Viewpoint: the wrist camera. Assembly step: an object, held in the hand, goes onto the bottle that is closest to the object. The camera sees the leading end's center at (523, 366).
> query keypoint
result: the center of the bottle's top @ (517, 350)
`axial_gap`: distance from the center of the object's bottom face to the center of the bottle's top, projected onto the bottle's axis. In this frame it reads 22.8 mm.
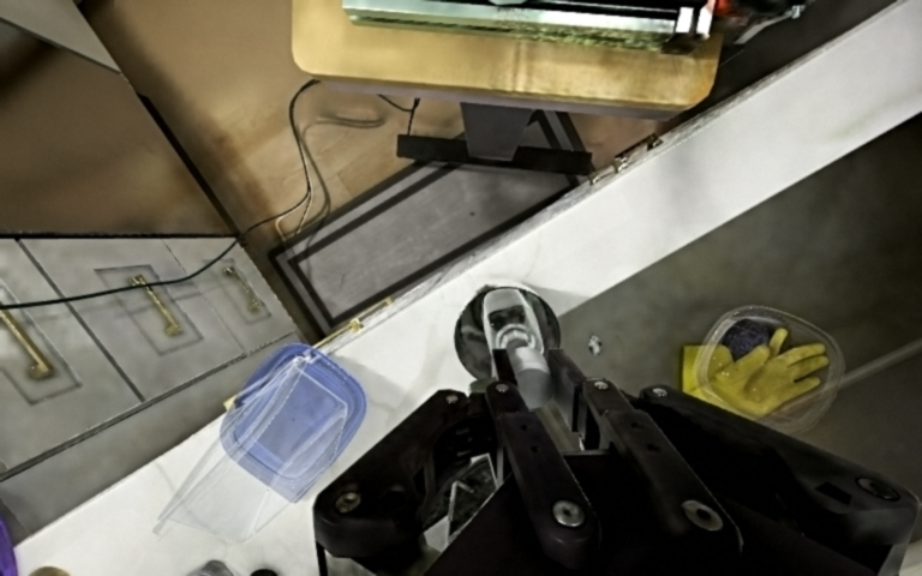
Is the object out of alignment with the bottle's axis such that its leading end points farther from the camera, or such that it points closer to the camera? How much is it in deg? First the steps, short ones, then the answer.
Leading end at (523, 366)
10 mm back along its center line: (527, 378)
If it were straight, that would be at (525, 374)
The difference has a component of 4.3 px farther from the camera
At about 1.97 px/mm, that's 4.3 / 1.97 = 2.2 mm
Its back end leans asin(2.2 / 10) = 13° that way, so its leading end points closer to the camera
Answer: 13 deg closer
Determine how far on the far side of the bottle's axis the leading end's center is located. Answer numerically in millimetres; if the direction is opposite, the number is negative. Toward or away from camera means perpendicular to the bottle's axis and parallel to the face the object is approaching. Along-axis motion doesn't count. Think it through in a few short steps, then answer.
Leading end at (523, 366), bottle at (517, 350)
Gap along the axis ≈ 22.8 mm
Pushed straight on, it lands at (518, 351)
Its miss has a component of 1.2 px farther from the camera
Scale that way ≈ 1.66 px/mm
Offset = 1.2 / 1.66 = 0.7 mm
Answer: +0.7
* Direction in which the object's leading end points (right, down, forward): [-0.02, -0.35, 0.94]
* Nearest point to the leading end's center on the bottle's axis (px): (522, 365)
